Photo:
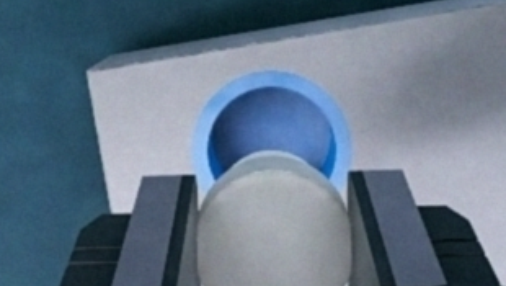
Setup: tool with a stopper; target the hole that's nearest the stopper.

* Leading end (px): [271, 203]
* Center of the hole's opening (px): [271, 150]
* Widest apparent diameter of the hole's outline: 129 px
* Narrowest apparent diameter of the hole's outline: 127 px
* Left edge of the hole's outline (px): [207, 150]
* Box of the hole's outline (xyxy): [207, 86, 336, 214]
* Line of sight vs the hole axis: 9°
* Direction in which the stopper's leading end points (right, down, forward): [0.02, -0.06, 1.00]

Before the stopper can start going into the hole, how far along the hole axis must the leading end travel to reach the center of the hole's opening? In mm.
Can't tell exactly when looking along the axis: about 11 to 33 mm. A look from the side would help.
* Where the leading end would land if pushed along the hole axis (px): [270, 169]
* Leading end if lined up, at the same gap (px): [272, 182]
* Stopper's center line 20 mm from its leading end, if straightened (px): [272, 233]

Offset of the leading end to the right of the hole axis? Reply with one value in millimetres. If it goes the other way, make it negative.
0

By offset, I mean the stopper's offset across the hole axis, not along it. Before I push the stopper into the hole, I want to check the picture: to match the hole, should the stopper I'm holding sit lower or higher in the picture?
higher
